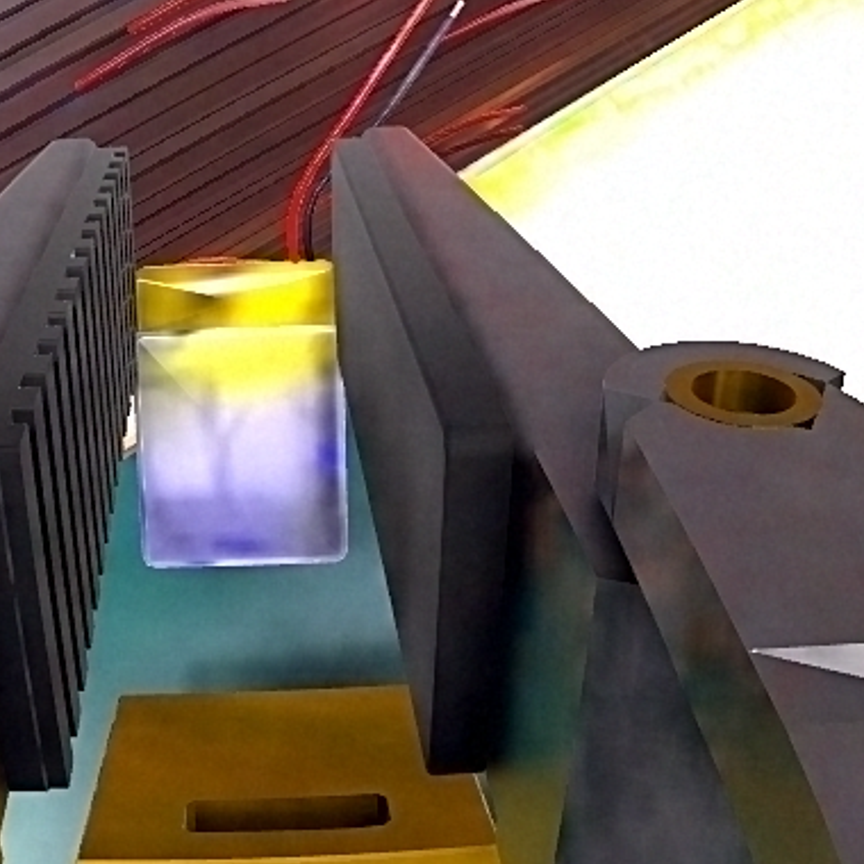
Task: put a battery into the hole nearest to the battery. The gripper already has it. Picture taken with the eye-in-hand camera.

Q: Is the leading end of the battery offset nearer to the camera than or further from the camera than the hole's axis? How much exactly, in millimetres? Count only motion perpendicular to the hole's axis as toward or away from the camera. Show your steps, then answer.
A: Leading end at [245, 559], hole at [286, 814]
Gap along the axis ≈ 28.1 mm
Pushed straight in, it lands at [256, 807]
Its miss has a component of 7.5 px further from the camera
Scale that way ≈ 4.57 px/mm
Offset = 7.5 / 4.57 = 1.6 mm
So: 1.6 mm further
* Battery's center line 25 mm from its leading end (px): [235, 306]
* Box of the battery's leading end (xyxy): [142, 547, 348, 570]
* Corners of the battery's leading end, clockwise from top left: [148, 554], [345, 547], [348, 564], [142, 570]
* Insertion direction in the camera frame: [0.04, 0.99, 0.12]
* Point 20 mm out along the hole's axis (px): [280, 639]
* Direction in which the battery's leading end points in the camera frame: [0.04, 0.99, 0.11]
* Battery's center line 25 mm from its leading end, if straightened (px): [235, 306]
